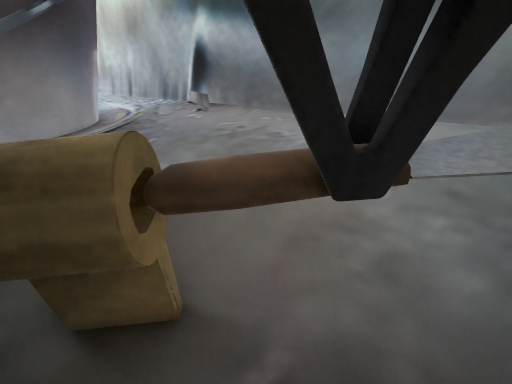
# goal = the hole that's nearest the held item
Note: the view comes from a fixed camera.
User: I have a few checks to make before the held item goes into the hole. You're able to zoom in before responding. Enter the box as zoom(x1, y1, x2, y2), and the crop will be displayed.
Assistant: zoom(100, 80, 360, 340)
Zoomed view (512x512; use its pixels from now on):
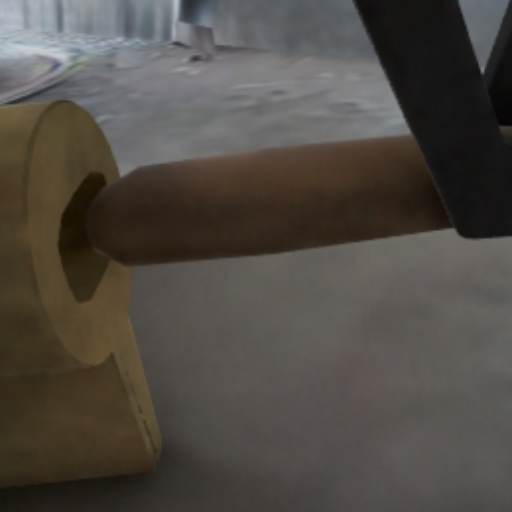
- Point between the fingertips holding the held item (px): [485, 201]
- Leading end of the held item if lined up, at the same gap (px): [101, 231]
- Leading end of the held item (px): [103, 217]
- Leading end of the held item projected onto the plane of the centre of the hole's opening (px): [93, 218]
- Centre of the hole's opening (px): [91, 232]
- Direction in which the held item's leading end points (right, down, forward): [-0.99, 0.11, 0.06]

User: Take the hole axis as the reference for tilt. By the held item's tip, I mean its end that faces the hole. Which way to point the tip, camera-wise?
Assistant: Toward the camera.

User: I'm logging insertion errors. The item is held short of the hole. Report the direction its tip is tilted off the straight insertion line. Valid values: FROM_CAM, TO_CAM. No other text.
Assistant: FROM_CAM

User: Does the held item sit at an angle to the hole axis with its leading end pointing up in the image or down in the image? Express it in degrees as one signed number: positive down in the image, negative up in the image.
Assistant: 1
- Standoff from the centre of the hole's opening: 1.6 mm
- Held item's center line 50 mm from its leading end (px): [399, 183]
